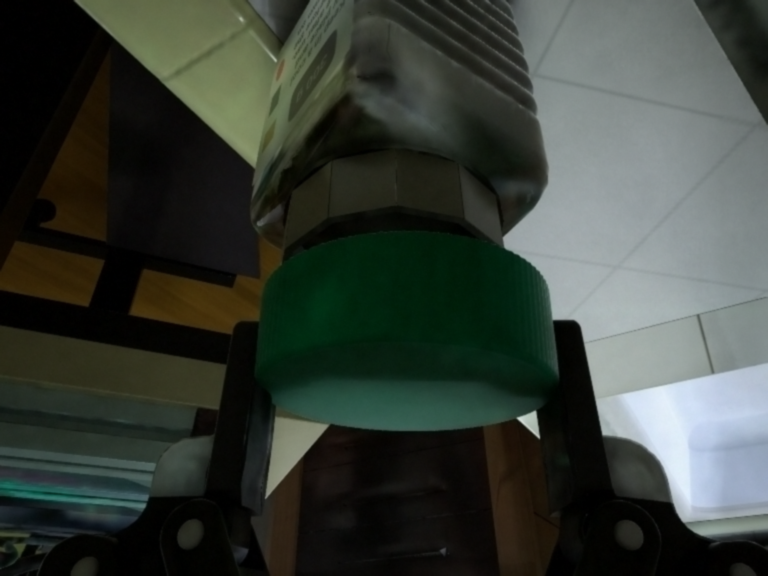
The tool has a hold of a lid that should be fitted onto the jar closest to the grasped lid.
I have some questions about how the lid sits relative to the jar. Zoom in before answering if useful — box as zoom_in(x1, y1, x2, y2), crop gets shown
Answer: zoom_in(210, 60, 670, 520)
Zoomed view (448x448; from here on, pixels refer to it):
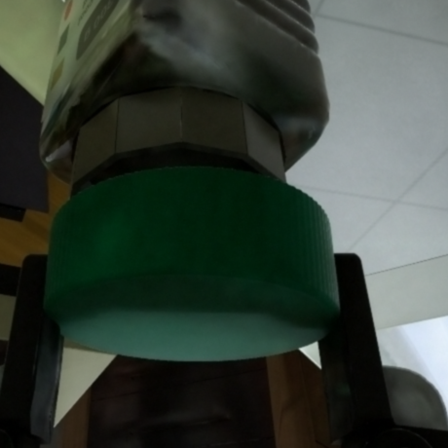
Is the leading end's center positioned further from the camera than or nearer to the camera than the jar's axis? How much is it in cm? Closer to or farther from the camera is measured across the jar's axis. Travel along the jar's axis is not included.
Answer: Nearer, 0.7 cm
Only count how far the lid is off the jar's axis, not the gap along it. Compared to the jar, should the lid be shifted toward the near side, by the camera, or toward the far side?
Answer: Toward the far side, 7 mm.
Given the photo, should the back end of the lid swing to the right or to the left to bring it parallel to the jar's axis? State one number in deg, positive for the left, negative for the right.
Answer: -1
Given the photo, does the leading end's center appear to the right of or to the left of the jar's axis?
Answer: Right
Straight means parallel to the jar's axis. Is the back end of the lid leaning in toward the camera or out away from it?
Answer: away
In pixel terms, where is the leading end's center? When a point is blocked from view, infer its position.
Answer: [189, 243]
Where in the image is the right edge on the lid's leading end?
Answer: [327, 241]
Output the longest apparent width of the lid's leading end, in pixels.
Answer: 279 px
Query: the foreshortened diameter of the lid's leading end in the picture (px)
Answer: 127 px
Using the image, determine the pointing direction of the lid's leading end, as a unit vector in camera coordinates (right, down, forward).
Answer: [0.01, -0.88, 0.48]
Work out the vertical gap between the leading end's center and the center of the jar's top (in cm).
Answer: 1.2 cm
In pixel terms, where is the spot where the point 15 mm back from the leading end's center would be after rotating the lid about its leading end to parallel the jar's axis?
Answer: [190, 298]
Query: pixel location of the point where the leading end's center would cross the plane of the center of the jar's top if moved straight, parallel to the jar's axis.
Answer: [188, 205]
